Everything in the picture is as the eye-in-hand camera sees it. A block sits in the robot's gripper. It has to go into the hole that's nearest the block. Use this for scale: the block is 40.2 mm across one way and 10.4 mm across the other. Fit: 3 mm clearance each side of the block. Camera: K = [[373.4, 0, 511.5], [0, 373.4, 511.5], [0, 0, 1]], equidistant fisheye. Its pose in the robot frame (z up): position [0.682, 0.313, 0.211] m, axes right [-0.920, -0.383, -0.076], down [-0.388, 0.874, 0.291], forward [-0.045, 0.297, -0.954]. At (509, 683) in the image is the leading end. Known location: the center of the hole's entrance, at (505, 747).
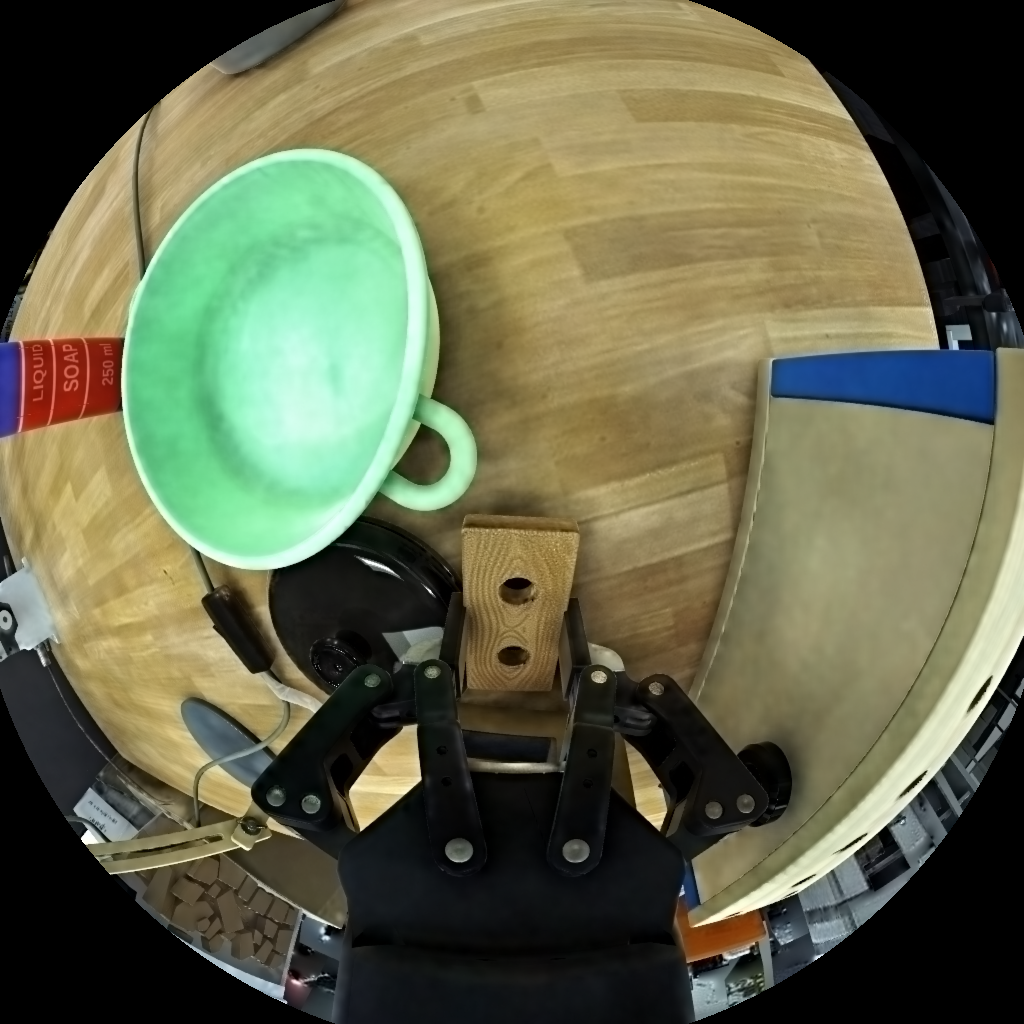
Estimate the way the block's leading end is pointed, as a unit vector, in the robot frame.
[-0.32, 0.93, -0.17]

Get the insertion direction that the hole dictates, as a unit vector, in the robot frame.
[-0.34, 0.94, 0.00]

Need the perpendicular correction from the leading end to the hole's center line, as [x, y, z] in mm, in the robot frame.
[-0.6, -0.2, 17.5]

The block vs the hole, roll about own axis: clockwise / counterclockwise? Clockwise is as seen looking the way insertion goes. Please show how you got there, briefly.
Across its leading end, its midline runs from (468, 681) to (550, 683)
Matched to the hole, that would run from (468, 678) to (550, 686)
So it's rolled about 5° counterclockwise
So: Counterclockwise

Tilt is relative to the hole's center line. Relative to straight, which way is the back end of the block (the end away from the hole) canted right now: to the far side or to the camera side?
Camera side

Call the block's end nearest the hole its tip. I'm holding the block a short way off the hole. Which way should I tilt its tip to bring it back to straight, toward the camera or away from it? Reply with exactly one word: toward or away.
toward

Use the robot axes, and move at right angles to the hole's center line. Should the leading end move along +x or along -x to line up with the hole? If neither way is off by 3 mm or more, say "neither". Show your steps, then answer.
Move right ≈ 0.0 mm, along [-0.94, -0.34, -0.04]
Move to the far side ≈ -17.5 mm, along [0.04, 0.01, -1.00]
x: 0.0 × -0.94 + -17.5 × 0.04 = -0.7 mm
So: neither

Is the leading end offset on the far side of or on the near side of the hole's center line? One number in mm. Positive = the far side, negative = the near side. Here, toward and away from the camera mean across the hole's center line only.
17.5

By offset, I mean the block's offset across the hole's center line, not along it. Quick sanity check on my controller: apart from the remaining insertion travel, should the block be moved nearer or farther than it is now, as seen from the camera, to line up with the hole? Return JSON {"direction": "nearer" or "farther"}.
{"direction": "nearer"}

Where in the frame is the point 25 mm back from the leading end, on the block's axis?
(511, 649)

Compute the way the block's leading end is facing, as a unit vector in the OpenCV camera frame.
[-0.05, 0.89, 0.45]

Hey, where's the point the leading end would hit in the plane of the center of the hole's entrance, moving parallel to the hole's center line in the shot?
(506, 722)

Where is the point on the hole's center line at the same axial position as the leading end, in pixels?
(507, 708)

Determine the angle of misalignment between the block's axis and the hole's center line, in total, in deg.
10
